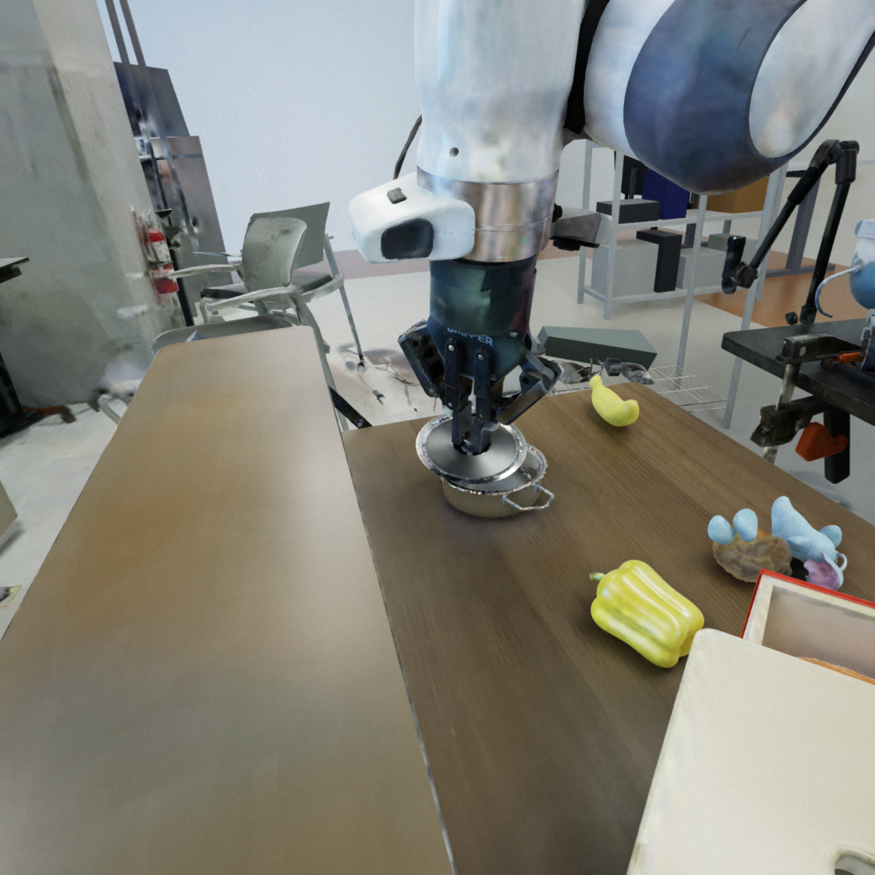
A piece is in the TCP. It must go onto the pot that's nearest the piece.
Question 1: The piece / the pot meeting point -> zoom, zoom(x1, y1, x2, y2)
zoom(310, 300, 580, 570)
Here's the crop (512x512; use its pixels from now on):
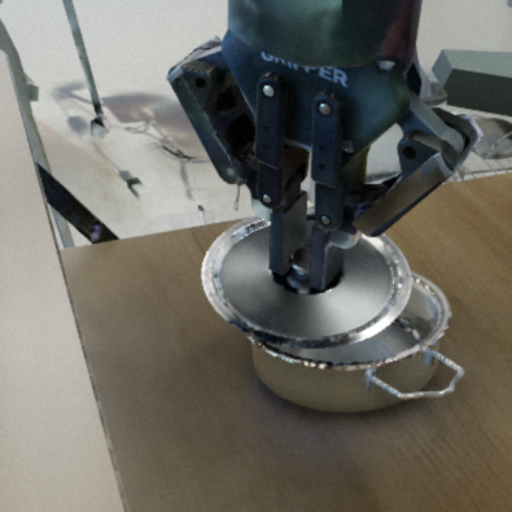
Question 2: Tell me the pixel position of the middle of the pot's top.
[344, 308]
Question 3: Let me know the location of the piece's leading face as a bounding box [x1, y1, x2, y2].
[203, 212, 408, 350]
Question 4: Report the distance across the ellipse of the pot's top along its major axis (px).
211 px
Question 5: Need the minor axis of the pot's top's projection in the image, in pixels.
107 px
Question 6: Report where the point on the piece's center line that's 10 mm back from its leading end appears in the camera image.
[307, 260]
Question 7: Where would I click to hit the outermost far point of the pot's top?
[341, 258]
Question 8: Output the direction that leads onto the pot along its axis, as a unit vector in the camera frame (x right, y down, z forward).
[0.06, 0.88, 0.47]
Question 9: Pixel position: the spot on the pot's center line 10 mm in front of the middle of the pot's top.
[343, 289]
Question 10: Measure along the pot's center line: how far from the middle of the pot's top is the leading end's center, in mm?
16.3 mm
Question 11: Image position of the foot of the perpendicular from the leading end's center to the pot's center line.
[343, 278]
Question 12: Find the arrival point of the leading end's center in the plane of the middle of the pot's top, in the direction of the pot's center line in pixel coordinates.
[307, 306]
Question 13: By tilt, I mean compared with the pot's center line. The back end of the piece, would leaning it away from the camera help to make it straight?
Yes
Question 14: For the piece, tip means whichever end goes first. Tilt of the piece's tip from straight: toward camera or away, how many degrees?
Away, 13.0°
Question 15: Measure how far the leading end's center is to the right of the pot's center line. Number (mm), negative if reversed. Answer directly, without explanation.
-17.6
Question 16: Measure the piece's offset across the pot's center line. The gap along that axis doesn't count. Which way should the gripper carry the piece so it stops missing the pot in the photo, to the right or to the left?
It should carry it to the right.
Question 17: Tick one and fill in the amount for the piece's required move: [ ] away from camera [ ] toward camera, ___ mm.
Toward camera, 2.5 mm
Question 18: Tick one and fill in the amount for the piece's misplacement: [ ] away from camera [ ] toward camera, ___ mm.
Away from camera, 2.5 mm
